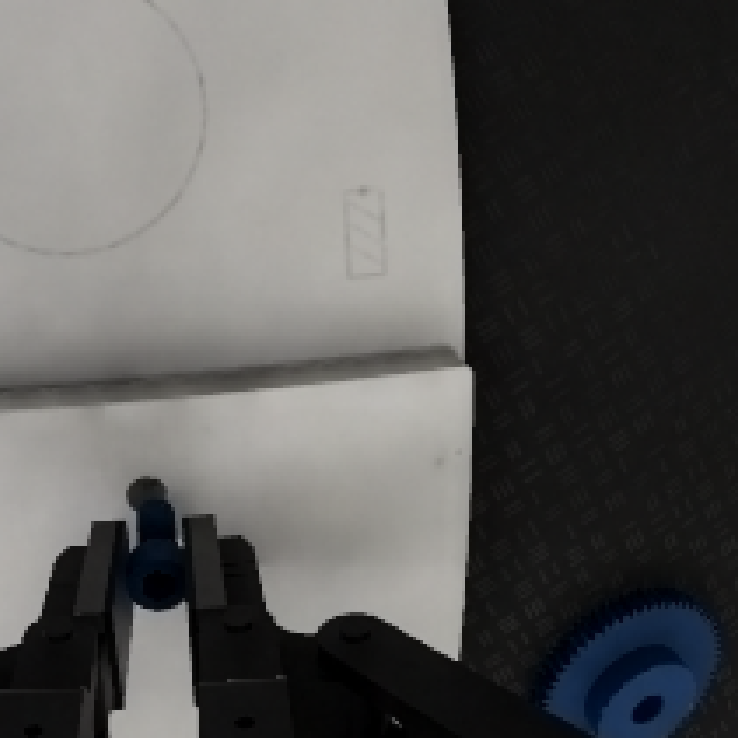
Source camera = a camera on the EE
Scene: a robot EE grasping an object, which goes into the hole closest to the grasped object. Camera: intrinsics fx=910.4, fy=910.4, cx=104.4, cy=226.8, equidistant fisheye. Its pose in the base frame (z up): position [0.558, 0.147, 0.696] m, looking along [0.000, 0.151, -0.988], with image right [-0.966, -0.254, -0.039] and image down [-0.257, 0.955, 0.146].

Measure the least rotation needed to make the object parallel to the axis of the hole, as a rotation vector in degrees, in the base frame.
[4, 2, 0]
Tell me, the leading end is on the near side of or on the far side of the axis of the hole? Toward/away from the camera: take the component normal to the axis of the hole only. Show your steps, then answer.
Leading end at (155, 513), hole at (147, 496)
Gap along the axis ≈ 0.5 mm
Pushed straight in, it lands at (155, 511)
Its miss has a component of 16.1 px to the far side
Scale that way ≈ 3.98 px/mm
Offset = 16.1 / 3.98 = 4.0 mm
Answer: Far side
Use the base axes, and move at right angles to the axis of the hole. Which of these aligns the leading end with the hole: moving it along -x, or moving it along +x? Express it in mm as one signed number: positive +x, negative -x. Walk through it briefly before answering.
Move right ≈ -1.8 mm, along [-0.96, -0.29, 0.00]
Move to the far side ≈ -4.1 mm, along [-0.29, 0.96, 0.00]
x: -1.8 × -0.96 + -4.1 × -0.29 = 2.9 mm
Answer: +2.9
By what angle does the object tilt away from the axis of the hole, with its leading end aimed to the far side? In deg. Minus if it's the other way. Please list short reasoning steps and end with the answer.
If it were straight, the object would be seen about 26° from end-on
It's seen about 31° from end-on
Its rear end leans 31 - 26 = 5° to the far side, so its leading end points to the near side
Answer: -5
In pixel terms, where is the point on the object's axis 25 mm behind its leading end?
(158, 575)
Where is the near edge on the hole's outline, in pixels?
(147, 477)
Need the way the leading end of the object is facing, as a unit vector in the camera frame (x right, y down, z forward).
[0.03, -0.22, 0.97]
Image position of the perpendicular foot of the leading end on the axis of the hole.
(147, 497)
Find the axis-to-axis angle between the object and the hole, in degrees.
4°
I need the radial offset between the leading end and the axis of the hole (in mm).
4.4 mm
